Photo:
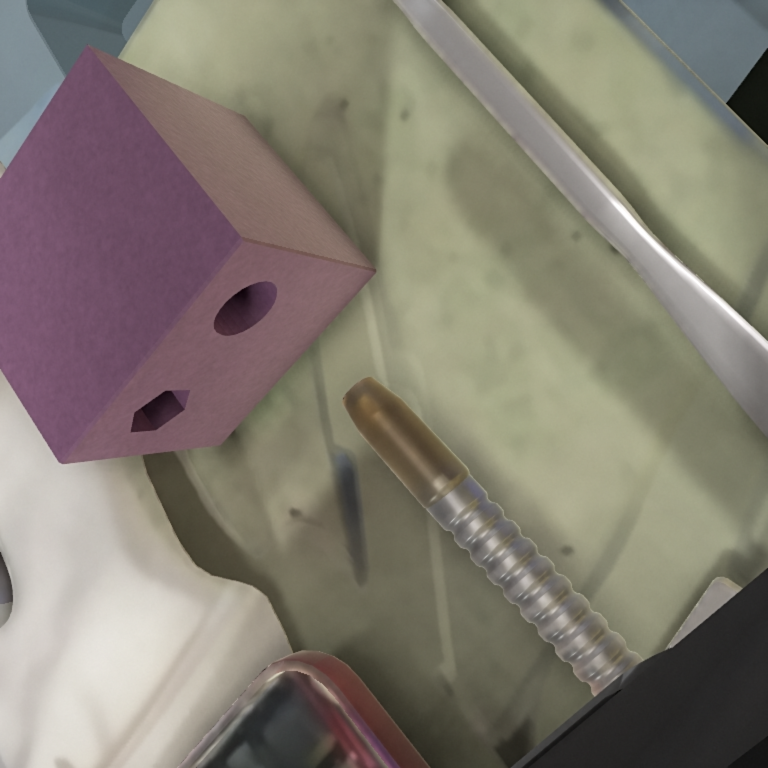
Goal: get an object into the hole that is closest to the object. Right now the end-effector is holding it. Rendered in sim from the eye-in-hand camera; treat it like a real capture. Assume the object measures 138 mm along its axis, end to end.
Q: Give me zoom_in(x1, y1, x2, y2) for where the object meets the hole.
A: zoom_in(140, 120, 560, 540)
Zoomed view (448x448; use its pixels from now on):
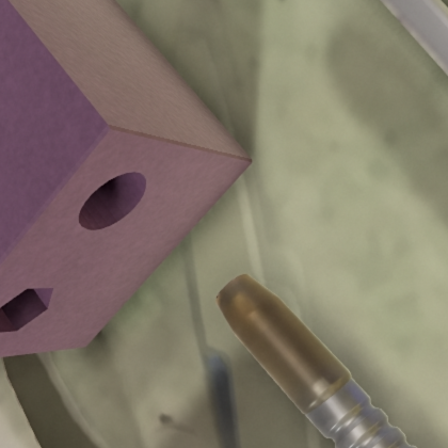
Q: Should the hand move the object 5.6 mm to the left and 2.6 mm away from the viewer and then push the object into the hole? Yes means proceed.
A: No. Tilt the object's rear end 4° to the left, pivoting on its leading end. Then make that move, and guide it straight in.
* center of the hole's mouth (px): (113, 201)
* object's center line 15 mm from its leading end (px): (303, 367)
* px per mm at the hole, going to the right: 6.8
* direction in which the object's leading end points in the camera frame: [-0.65, -0.71, 0.27]
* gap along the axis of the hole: 22.3 mm
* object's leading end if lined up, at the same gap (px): (202, 316)
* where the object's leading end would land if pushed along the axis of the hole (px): (138, 172)
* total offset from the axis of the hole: 6.1 mm
